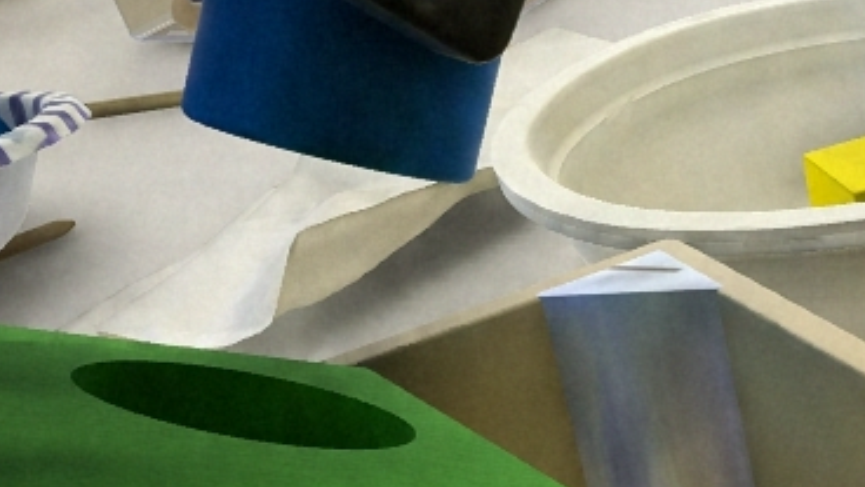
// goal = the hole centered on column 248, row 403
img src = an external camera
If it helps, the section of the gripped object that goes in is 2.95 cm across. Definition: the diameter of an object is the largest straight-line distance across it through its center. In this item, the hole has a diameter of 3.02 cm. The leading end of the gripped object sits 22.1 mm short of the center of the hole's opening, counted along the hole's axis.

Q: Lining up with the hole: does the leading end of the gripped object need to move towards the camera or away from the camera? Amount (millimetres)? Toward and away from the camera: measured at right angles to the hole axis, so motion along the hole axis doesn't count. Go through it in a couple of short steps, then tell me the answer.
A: Leading end at [328, 150], hole at [248, 403]
Gap along the axis ≈ 22.1 mm
Pushed straight in, it lands at [286, 357]
Its miss has a component of 52.1 px away from the camera
Scale that way ≈ 1.93 px/mm
Offset = 52.1 / 1.93 = 27.0 mm
Answer: Towards, 27.0 mm
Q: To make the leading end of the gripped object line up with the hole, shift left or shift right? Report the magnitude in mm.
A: Left, 2.5 mm
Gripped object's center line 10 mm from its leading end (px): [350, 54]
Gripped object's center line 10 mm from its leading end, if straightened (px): [348, 54]
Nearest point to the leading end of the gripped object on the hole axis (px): [297, 167]
